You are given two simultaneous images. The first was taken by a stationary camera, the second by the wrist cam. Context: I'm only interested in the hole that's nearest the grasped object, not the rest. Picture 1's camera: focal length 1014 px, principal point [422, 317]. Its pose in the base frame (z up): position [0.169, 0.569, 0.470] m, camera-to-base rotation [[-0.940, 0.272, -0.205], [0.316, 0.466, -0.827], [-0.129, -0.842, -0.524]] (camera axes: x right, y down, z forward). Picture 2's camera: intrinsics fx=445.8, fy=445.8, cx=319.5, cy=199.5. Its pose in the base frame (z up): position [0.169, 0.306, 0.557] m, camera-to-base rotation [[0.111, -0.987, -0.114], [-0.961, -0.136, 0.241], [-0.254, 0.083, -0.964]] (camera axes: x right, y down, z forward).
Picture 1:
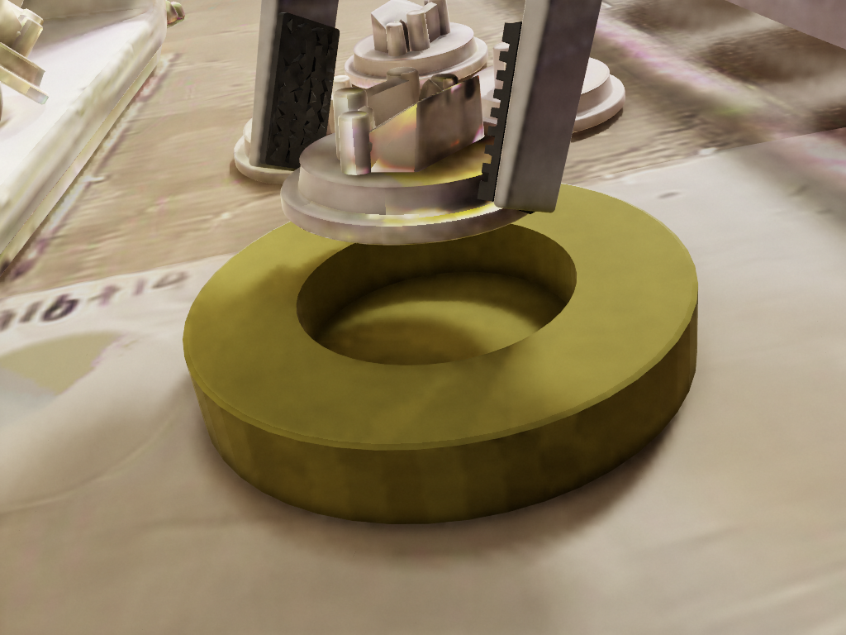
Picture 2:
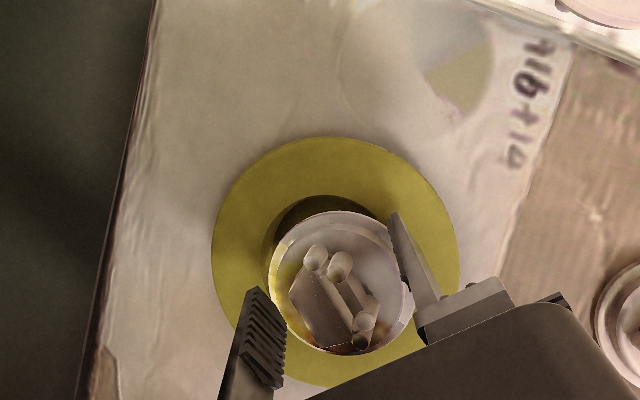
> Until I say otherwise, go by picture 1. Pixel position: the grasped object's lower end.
[414, 194]

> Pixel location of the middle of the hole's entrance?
[435, 284]

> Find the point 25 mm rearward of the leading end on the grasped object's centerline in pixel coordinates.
[407, 97]

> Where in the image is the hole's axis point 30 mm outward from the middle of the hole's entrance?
[419, 175]

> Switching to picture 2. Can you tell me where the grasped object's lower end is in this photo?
[341, 282]

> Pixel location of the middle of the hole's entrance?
[326, 265]

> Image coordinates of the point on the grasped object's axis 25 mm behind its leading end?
[332, 305]

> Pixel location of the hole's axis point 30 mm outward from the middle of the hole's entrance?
[309, 280]

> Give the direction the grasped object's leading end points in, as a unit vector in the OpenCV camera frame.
[0.20, -0.18, 0.96]

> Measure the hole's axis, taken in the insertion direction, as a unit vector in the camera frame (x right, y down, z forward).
[0.25, -0.08, 0.96]

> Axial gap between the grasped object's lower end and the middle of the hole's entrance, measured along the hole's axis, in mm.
19.6 mm

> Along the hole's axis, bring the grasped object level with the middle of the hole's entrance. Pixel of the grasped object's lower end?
[349, 272]

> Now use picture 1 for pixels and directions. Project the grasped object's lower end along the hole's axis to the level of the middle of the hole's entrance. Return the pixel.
[424, 261]

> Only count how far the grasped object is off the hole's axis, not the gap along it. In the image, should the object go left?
No

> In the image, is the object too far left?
Yes

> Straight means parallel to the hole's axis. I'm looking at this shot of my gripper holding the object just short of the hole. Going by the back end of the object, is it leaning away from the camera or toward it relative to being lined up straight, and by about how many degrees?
Away from the camera, 4.9°

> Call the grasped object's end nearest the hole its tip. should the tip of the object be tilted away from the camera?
yes

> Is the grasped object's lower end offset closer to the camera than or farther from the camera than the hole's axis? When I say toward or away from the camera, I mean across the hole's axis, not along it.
farther

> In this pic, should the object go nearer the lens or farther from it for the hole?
Nearer

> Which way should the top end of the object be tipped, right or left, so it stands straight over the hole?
It should be tipped left.

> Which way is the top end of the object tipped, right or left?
It's tipped right.
